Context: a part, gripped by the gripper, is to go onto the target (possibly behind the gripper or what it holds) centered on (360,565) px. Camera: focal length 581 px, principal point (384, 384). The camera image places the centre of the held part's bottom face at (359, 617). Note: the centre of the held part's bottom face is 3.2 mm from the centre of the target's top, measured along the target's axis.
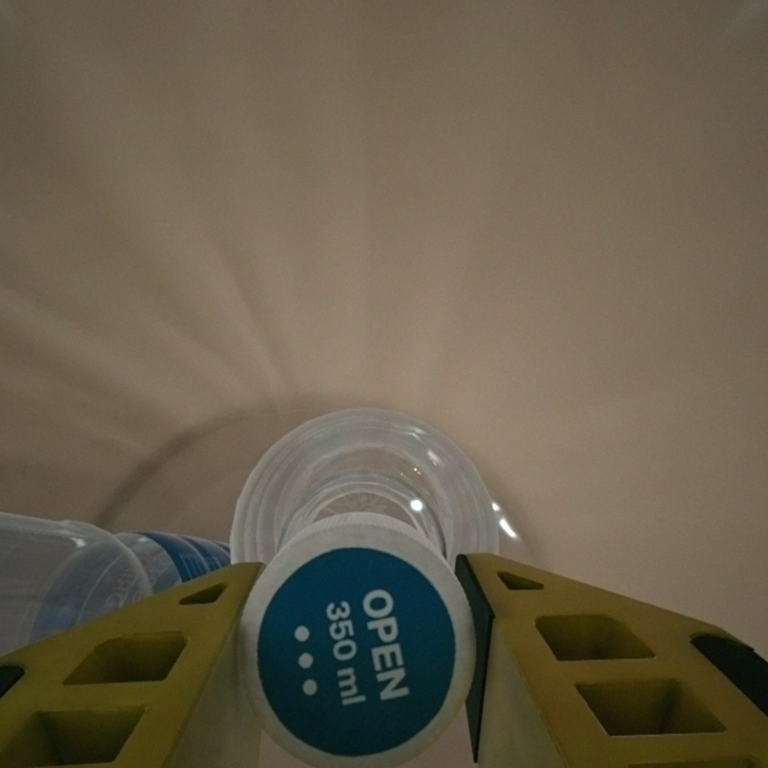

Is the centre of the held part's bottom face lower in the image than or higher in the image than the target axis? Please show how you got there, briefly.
Leading end at (359, 617), target at (360, 565)
Gap along the axis ≈ 3.2 mm
Pushed straight on, it lands at (359, 612)
Its miss has a component of 47.7 px toward the bottom of the picture
Scale that way ≈ 6.8 px/mm
Offset = 47.7 / 6.8 = 7.0 mm
So: Lower

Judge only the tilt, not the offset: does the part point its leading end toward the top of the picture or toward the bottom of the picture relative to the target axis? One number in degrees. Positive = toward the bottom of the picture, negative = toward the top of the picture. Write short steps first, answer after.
Leading end at (359, 617)
10 mm back along its center line: (357, 637)
If it were straight, that would be at (357, 633)
The difference has a component of 4.8 px toward the bottom of the picture
At about 8.13 px/mm, that's 4.8 / 8.13 = 0.6 mm
Its back end leans asin(0.6 / 10) = 3° that way, so its leading end points toward the top of the picture
So: -3
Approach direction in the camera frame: [-0.02, 0.19, 0.98]
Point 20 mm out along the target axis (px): (355, 584)
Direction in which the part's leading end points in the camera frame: [-0.03, 0.13, 0.99]
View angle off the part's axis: 15°
